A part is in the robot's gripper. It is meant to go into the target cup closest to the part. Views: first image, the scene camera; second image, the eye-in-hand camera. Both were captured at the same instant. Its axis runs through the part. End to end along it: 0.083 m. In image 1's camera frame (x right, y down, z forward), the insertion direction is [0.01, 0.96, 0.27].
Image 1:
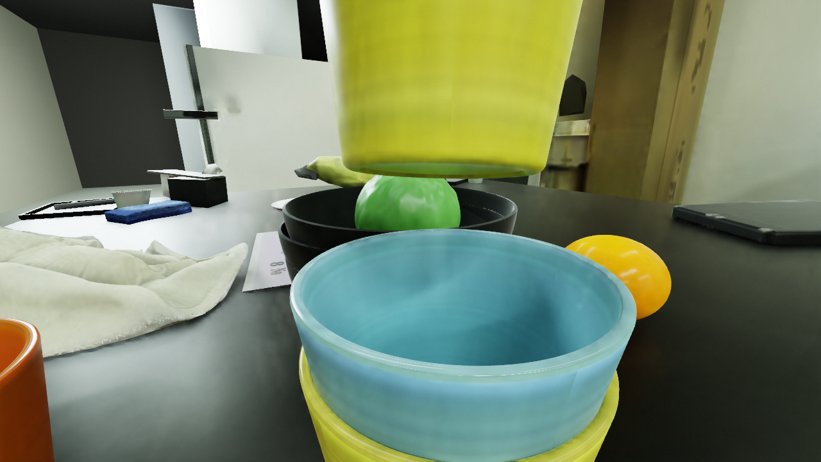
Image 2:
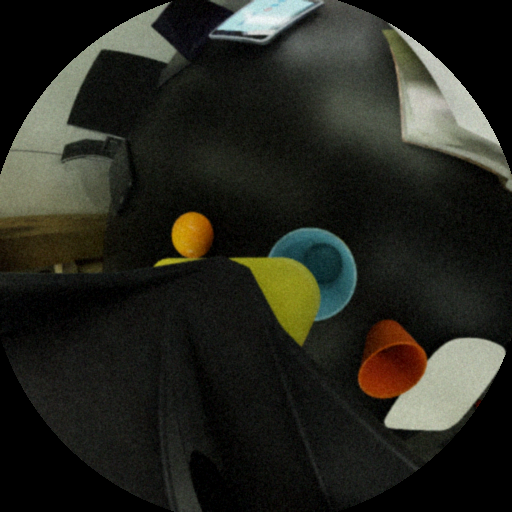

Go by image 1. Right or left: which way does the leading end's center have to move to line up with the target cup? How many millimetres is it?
Right, 3.4 mm
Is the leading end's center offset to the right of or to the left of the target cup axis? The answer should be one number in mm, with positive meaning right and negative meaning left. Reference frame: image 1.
-3.4
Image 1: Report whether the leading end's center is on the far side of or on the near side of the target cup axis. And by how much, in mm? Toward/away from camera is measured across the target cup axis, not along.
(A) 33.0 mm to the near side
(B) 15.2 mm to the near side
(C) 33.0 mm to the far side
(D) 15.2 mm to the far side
D
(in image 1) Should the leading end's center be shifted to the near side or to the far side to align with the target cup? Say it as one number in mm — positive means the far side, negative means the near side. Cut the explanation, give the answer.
-15.2
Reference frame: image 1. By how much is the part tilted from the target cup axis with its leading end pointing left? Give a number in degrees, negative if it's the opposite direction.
1
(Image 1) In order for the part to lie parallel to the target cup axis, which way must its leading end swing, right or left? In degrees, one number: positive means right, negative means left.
1
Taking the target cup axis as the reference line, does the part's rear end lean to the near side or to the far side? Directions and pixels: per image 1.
Far side
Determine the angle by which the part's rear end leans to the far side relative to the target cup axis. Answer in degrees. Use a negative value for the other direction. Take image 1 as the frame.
9
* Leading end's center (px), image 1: (440, 173)
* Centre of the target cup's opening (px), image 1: (451, 268)
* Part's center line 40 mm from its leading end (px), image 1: (446, 23)
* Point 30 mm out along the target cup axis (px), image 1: (454, 147)
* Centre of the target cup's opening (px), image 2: (308, 276)
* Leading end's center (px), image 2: (285, 294)
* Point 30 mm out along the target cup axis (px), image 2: (299, 285)
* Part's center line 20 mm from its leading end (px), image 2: (270, 304)
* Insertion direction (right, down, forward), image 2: [0.47, -0.09, 0.88]
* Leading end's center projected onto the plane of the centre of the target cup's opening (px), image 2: (294, 286)
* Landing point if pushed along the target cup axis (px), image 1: (439, 249)
